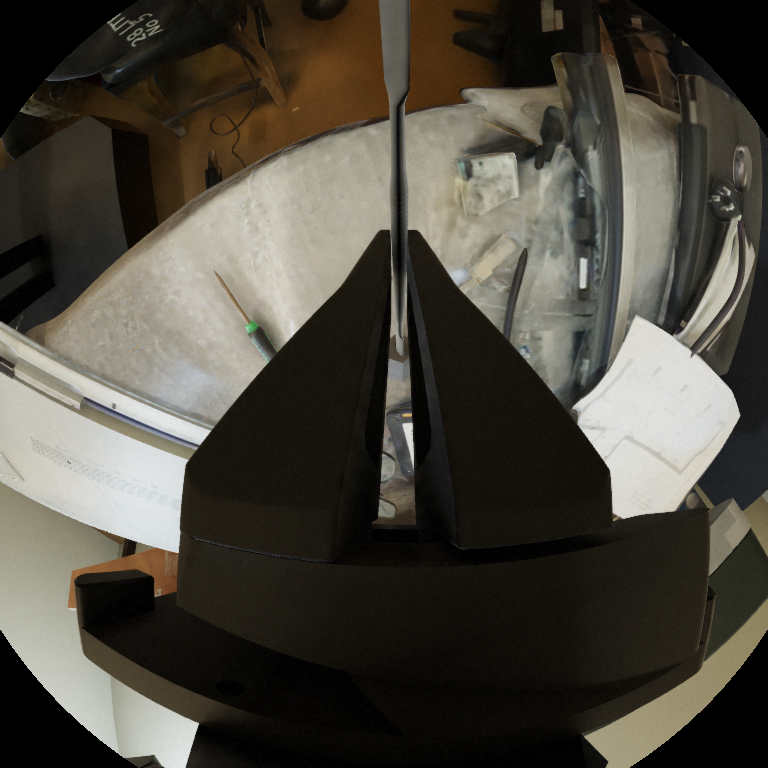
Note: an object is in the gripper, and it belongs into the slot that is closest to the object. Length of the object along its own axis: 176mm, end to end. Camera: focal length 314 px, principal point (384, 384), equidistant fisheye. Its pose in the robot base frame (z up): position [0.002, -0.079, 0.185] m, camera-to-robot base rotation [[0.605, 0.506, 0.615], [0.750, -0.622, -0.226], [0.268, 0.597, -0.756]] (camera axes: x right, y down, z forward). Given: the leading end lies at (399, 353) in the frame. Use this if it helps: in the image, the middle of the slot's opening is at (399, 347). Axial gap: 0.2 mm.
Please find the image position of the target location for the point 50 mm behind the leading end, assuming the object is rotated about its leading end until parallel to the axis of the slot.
(399, 310)
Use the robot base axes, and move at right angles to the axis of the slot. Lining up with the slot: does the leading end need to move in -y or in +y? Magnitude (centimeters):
+y, 0.19 cm
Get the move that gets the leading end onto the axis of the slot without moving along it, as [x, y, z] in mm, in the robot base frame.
[-1.2, 1.9, -2.8]
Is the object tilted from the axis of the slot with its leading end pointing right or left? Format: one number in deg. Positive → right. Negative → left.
0
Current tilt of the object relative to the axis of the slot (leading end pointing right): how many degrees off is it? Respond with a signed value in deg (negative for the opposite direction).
0
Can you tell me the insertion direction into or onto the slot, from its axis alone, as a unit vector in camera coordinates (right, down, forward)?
[0.05, 0.27, 0.96]
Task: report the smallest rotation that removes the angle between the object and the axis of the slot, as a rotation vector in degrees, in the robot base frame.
[-2, -3, -1]
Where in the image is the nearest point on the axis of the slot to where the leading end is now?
(399, 347)
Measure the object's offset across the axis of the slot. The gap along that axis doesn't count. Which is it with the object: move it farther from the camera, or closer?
Move it farther from the camera, 3.6 mm.
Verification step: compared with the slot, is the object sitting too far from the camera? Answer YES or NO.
NO
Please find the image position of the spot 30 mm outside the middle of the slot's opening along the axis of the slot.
(399, 324)
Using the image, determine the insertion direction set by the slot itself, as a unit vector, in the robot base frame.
[0.76, -0.35, -0.55]
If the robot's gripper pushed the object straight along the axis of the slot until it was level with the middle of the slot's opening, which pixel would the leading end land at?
(399, 353)
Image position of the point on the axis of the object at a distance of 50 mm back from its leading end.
(399, 319)
